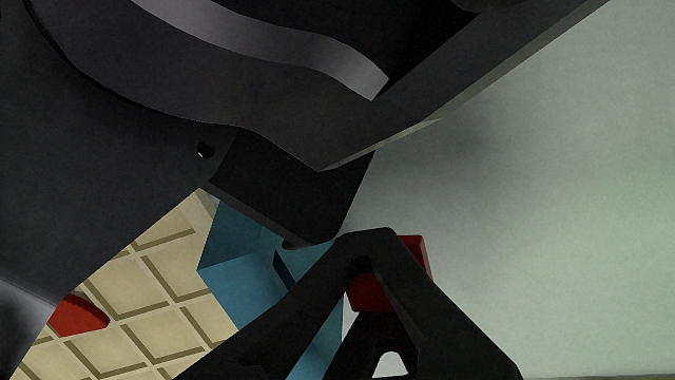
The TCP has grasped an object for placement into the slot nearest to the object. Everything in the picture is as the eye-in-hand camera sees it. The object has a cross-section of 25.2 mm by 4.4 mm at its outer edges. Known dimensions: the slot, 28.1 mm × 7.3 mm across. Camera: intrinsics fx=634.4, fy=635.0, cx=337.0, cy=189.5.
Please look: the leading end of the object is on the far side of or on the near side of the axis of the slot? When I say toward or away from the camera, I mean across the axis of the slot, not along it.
near side
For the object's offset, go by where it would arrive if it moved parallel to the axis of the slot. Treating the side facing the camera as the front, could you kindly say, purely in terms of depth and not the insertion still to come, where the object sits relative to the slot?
In front of it
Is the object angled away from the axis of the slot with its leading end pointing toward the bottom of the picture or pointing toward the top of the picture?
up
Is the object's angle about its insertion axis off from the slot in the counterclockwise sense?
No.
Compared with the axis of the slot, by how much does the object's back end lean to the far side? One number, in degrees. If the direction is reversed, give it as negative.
-6
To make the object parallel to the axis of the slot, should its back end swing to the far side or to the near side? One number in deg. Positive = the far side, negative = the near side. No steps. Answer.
6
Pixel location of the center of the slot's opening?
(294, 290)
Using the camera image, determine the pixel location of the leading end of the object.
(343, 275)
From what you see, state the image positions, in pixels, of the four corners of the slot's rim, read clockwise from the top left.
(275, 248), (314, 313), (313, 330), (272, 265)
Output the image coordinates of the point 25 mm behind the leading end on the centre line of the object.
(428, 275)
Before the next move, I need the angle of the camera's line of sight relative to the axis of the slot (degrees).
69°
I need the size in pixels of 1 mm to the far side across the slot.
1.2
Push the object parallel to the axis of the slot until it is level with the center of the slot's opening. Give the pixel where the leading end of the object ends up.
(289, 291)
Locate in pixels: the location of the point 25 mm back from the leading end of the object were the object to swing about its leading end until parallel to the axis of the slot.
(426, 251)
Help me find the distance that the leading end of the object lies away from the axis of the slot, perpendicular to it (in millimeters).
4 mm
